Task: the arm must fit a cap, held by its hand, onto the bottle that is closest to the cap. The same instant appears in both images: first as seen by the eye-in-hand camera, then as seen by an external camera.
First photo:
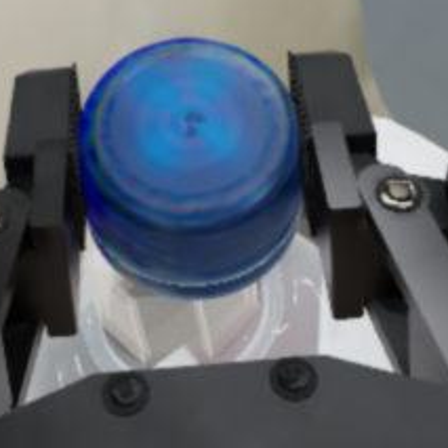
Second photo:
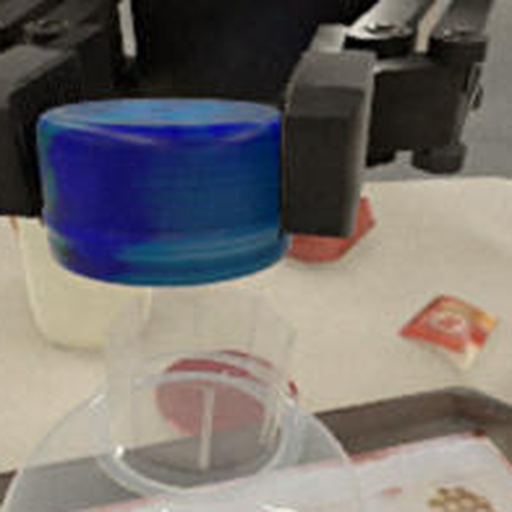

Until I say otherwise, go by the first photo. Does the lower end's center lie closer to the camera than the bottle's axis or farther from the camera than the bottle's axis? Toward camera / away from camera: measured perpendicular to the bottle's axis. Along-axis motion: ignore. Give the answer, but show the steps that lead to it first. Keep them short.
The first photo: lower end at (192, 195), bottle at (164, 229)
The second photo: lower end at (173, 244), bottle at (203, 331)
Let g be the gap along the axis, d the offset away from the first photo's camera, and s the offset to the right in the first photo
s ≈ 5.1 mm
In the first photo it looks 3.3 mm out along the axis: 0.62 g + 0.78 d - 0.02 s = 3.3
In the second photo it looks 11.4 mm out along the axis: 0.83 g - 0.56 d + 0.06 s = 11.4
Solving: g = 10.6 mm, d = -4.1 mm
So: closer
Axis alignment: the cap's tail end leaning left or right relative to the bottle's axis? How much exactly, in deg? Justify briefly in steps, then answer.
Lower end at (192, 195)
10 mm back along its center line: (190, 153)
If it were straight, that would be at (182, 147)
The difference has a component of 6.6 px right
At about 7.12 px/mm, that's 6.6 / 7.12 = 0.9 mm
Its tail end leans asin(0.9 / 10) = 5° that way, so its lower end points left
So: right, 5°
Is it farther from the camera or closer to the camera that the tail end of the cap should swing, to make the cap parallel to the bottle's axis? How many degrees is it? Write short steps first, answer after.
If it were straight, the cap would be seen about 40° from end-on
It's seen about 33° from end-on
Its tail end leans 40 - 33 = 7° closer to the camera, so its lower end points farther from the camera
So: farther, 7°
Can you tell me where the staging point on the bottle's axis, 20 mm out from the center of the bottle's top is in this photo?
(142, 137)
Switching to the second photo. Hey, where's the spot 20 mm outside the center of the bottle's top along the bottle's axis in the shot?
(211, 193)
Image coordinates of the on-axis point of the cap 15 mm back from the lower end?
(167, 128)
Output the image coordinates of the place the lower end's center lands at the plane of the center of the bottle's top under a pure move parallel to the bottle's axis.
(171, 311)
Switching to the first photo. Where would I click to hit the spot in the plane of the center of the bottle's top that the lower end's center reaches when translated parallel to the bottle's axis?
(203, 244)
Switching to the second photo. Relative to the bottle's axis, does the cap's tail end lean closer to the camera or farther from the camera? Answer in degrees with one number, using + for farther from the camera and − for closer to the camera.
8
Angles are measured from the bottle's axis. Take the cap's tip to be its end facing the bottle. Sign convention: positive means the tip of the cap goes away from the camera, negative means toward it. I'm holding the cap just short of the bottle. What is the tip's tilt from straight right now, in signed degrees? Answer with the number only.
-8
